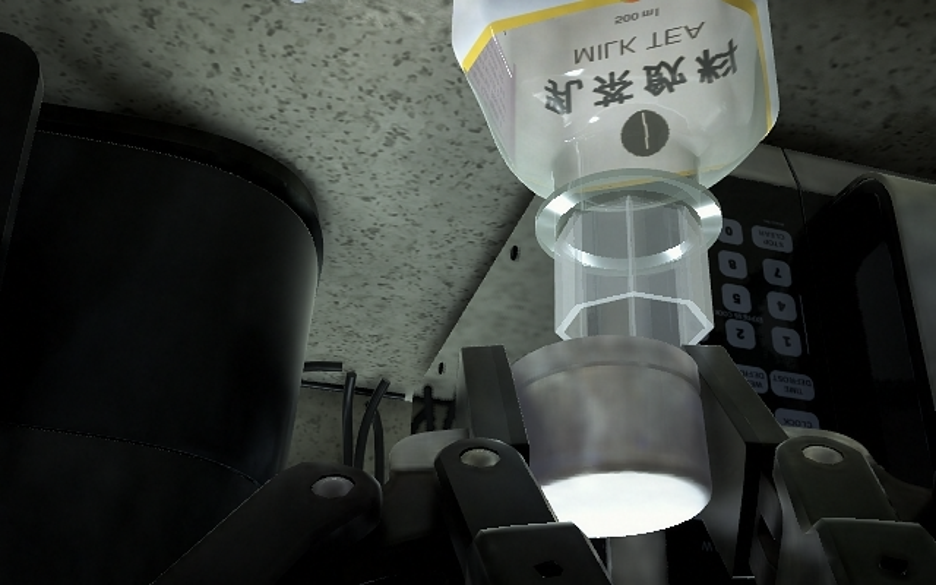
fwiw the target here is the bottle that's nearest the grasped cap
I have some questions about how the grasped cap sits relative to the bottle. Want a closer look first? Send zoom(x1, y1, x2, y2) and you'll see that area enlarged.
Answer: zoom(410, 235, 760, 585)
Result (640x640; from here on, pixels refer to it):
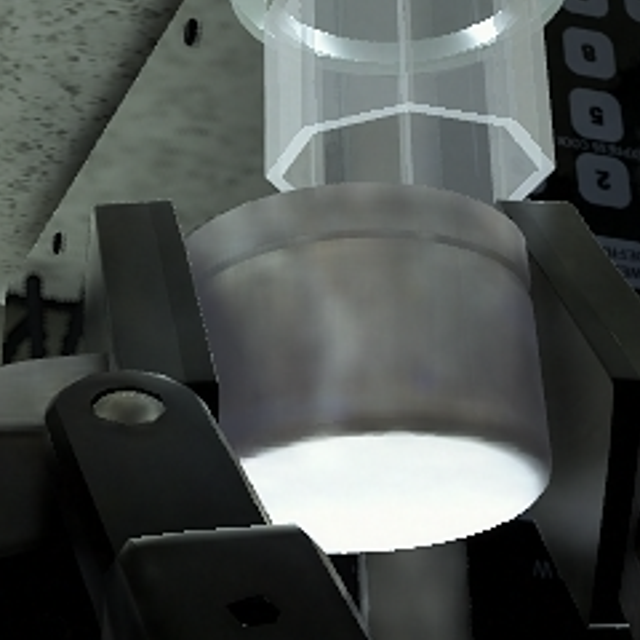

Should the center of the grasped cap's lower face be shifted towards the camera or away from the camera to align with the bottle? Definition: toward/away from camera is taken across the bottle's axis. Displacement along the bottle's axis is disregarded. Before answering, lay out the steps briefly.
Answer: Leading end at x=345, y=261, bottle at x=408, y=173
Gap along the axis ≈ 10.3 mm
Pushed straight on, it lands at x=342, y=158
Its miss has a component of 17.6 px towards the camera
Scale that way ≈ 4.97 px/mm
Offset = 17.6 / 4.97 = 3.5 mm
Answer: Away

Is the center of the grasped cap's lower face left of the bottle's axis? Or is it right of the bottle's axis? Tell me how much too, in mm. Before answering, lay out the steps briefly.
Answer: Leading end at x=345, y=261, bottle at x=408, y=173
Gap along the axis ≈ 10.3 mm
Pushed straight on, it lands at x=342, y=158
Its miss has a component of 65.4 px left
Scale that way ≈ 10.88 px/mm
Offset = 65.4 / 10.88 = 6.0 mm
Answer: 6.0 mm left

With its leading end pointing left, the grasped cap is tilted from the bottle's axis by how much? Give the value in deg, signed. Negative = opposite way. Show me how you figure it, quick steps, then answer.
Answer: Leading end at x=345, y=261
20 mm back along its center line: x=365, y=478
If it were straight, that would be at x=352, y=479
The difference has a component of 13.0 px right
At about 11.99 px/mm, that's 13.0 / 11.99 = 1.1 mm
Its back end leans asin(1.1 / 20) = 3° that way, so its leading end points left
Answer: +3

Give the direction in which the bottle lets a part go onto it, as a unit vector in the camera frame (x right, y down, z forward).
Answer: [0.03, -0.87, 0.49]

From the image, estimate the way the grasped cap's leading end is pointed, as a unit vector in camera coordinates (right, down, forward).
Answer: [-0.02, -0.87, 0.50]
